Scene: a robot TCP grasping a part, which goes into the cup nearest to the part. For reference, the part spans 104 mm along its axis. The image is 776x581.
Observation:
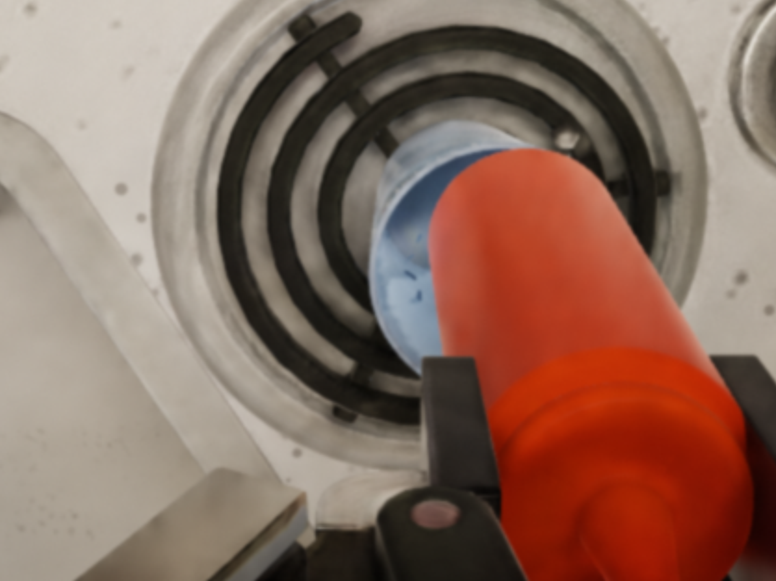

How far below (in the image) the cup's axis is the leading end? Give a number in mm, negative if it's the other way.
-9.0

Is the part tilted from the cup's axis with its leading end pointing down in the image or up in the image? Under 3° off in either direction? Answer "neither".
up

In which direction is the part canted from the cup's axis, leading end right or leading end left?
right
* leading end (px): (522, 237)
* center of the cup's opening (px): (500, 273)
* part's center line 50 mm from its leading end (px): (568, 364)
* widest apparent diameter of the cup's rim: 250 px
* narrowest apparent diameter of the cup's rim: 242 px
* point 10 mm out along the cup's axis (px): (509, 287)
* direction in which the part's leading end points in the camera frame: [-0.01, -0.27, 0.96]
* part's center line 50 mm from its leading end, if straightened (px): (590, 313)
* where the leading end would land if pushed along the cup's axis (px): (512, 225)
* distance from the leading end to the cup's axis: 9.2 mm
